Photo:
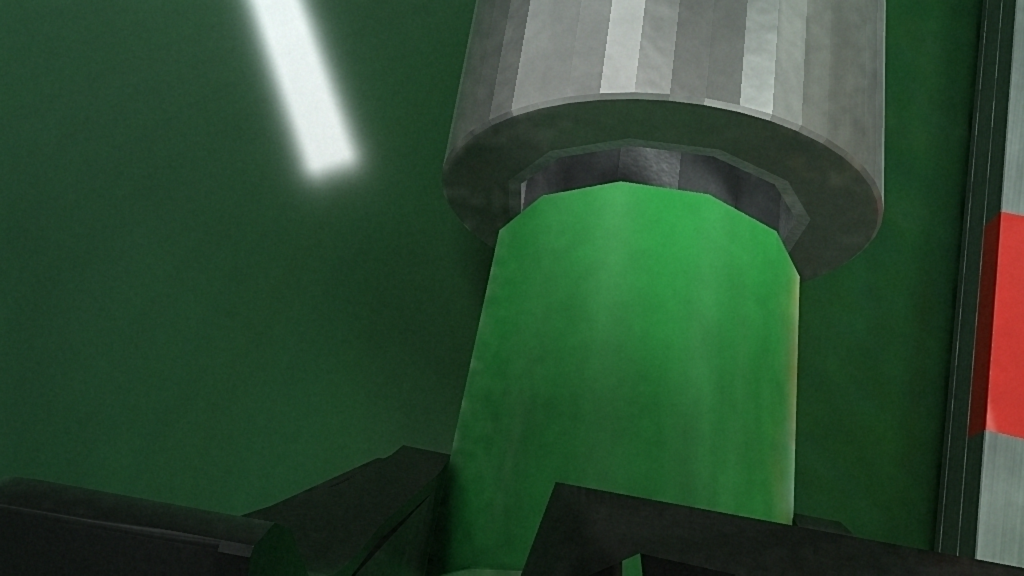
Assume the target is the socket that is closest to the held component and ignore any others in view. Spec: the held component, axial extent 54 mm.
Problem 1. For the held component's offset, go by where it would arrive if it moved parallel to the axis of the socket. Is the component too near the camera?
Yes
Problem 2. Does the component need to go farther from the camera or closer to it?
Farther from the camera, by 12.1 mm.
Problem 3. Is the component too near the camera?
Yes
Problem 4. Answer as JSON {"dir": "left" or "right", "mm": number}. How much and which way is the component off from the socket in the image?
{"dir": "left", "mm": 0.7}
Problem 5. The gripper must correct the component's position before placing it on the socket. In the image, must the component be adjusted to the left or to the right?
To the right
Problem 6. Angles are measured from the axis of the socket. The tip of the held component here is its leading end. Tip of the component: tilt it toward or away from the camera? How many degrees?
Toward, 8.7°
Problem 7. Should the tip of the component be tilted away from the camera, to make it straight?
No
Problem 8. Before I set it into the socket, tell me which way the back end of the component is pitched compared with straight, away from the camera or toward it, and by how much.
Toward the camera by 8.7°
